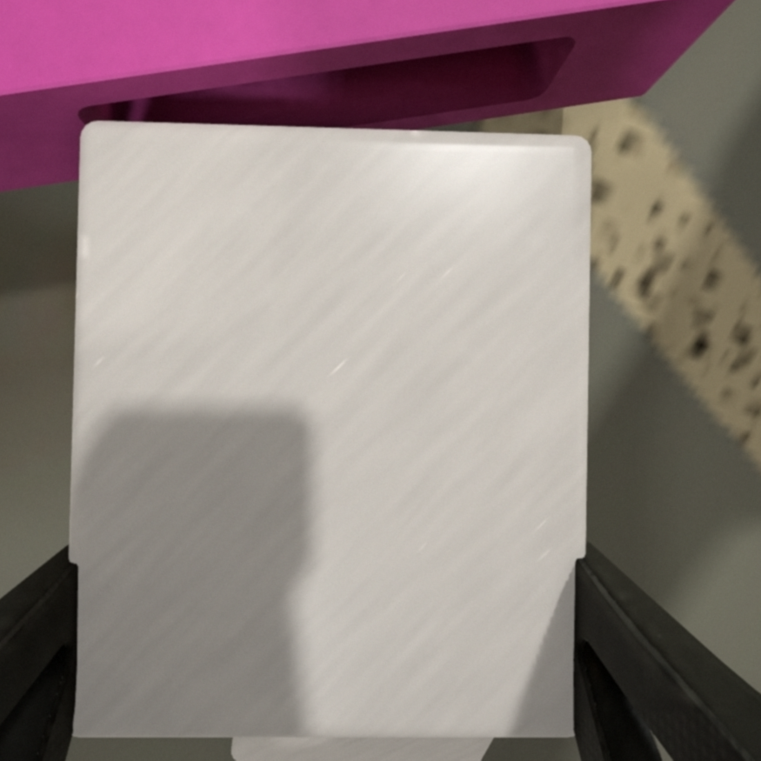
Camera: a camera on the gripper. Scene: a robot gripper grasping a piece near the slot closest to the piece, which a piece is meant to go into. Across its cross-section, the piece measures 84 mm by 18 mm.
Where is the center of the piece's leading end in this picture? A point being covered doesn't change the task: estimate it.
[339, 141]
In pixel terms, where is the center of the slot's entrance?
[331, 102]
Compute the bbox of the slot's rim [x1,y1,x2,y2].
[70, 34, 581, 160]
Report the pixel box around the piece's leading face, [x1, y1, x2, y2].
[78, 115, 594, 162]
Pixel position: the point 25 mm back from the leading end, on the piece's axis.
[336, 282]
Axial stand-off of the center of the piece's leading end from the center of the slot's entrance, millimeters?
8.5 mm
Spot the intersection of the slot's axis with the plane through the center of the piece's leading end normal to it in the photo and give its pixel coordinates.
[338, 145]
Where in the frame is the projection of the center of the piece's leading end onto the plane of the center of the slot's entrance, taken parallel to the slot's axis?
[331, 97]
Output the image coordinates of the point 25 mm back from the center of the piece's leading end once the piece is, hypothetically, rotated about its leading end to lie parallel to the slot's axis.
[362, 277]
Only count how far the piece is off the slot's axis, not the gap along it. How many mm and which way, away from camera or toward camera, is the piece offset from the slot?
1.7 mm toward the camera.
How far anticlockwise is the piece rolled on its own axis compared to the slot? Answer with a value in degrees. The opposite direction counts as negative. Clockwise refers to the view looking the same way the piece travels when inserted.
-1
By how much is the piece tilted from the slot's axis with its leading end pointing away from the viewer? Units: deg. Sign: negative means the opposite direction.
-8
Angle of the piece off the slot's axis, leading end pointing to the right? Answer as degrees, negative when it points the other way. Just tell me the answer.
11
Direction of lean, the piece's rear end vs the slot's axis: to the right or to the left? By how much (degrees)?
11° left
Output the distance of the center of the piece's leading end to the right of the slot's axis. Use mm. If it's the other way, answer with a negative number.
0.2
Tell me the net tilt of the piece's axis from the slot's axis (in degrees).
13
